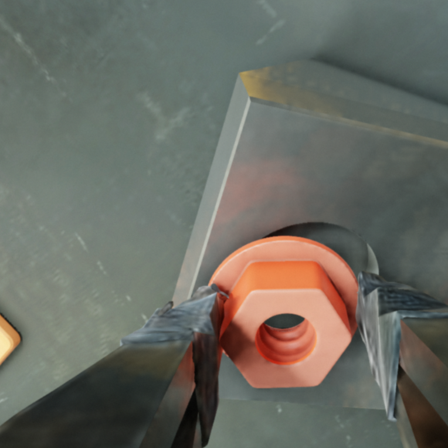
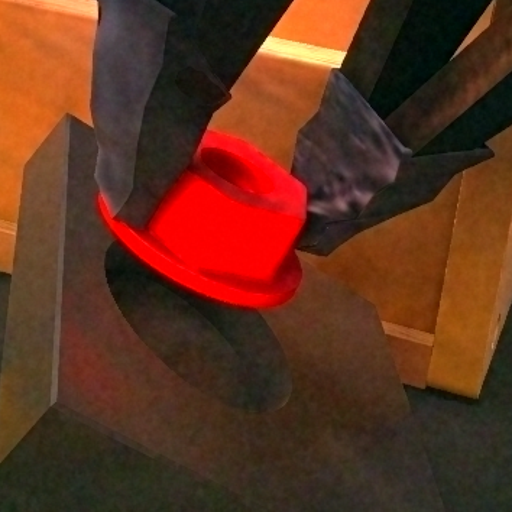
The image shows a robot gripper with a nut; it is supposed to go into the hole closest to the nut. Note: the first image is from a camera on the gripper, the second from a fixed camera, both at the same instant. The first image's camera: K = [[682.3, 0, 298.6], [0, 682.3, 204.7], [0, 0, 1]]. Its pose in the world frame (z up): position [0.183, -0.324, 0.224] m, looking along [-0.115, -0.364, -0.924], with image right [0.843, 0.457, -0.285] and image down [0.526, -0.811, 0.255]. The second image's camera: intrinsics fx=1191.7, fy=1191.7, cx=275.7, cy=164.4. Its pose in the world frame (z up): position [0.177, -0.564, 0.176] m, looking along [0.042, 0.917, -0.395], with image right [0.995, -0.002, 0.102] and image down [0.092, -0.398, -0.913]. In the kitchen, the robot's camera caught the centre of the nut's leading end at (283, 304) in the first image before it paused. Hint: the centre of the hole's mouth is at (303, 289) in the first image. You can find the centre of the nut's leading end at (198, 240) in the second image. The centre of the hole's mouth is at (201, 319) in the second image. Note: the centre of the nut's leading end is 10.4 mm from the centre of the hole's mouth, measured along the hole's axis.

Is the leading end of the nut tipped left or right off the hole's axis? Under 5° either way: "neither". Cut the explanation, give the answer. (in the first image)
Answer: right

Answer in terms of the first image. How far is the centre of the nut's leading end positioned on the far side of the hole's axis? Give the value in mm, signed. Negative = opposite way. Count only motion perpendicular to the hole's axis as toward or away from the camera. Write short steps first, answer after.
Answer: The first image: leading end at (283, 304), hole at (303, 289)
The second image: leading end at (198, 240), hole at (201, 319)
Let g be the gap along the axis, d the offset away from the first image's camera, and s the offset to the right in the first image
s ≈ -5.7 mm
In the first image it looks 1.4 mm out along the axis: 0.64 g + 0.77 d + 0.02 s = 1.4
In the second image it looks 8.7 mm out along the axis: 0.9 g - 0.21 d + 0.38 s = 8.7
Solving: g = 10.5 mm, d = -6.8 mm
Final answer: -6.8

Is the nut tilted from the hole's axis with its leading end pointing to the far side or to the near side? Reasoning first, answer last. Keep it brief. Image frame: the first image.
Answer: If it were straight, the nut would be seen about 41° from end-on
It's seen about 32° from end-on
Its rear end leans 41 - 32 = 9° to the near side, so its leading end points to the far side
Final answer: far side
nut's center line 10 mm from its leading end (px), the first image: (285, 330)
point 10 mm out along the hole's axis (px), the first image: (314, 315)
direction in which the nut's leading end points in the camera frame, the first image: [-0.06, -0.41, 0.91]
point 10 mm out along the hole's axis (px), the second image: (240, 277)
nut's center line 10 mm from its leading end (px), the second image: (227, 188)
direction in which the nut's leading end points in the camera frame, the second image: [-0.46, 0.82, 0.32]
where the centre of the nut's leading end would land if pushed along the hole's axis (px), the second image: (158, 286)
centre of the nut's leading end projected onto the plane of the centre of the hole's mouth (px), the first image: (274, 276)

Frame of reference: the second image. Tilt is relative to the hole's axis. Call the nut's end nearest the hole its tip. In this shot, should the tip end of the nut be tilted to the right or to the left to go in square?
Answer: It should be tilted to the left.

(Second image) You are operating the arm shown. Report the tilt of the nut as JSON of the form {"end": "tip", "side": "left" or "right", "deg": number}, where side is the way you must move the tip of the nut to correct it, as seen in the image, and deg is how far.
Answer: {"end": "tip", "side": "left", "deg": 11}
